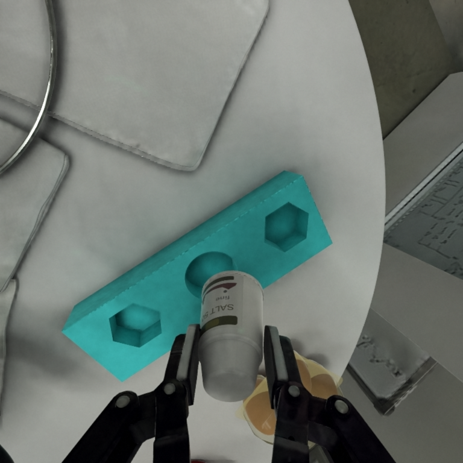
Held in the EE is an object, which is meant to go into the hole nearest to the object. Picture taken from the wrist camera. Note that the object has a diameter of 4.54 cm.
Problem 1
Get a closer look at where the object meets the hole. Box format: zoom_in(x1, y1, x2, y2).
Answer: zoom_in(140, 150, 410, 420)
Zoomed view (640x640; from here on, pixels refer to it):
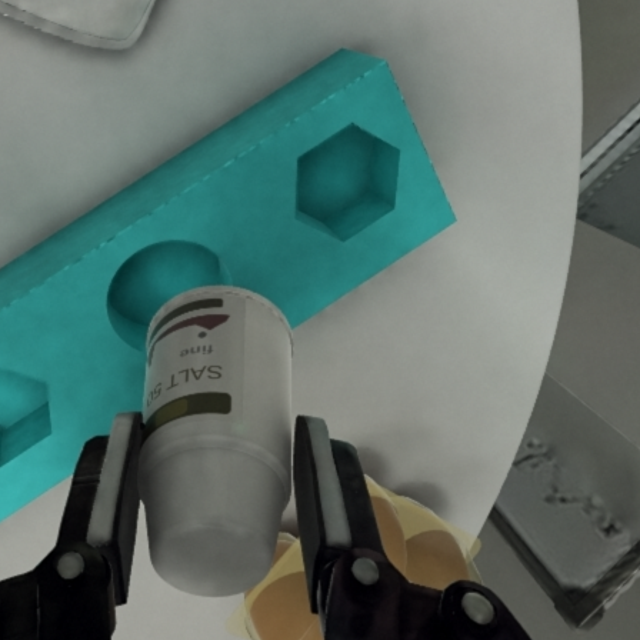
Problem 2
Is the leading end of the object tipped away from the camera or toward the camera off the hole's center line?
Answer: toward
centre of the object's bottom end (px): [219, 343]
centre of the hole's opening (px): [171, 299]
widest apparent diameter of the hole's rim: 129 px
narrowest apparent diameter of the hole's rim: 112 px
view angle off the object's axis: 43°
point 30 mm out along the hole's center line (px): [188, 344]
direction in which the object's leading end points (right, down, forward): [0.01, -0.49, 0.87]
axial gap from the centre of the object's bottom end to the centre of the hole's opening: 36.4 mm
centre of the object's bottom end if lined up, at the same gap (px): [192, 355]
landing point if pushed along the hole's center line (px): [195, 288]
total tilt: 18°
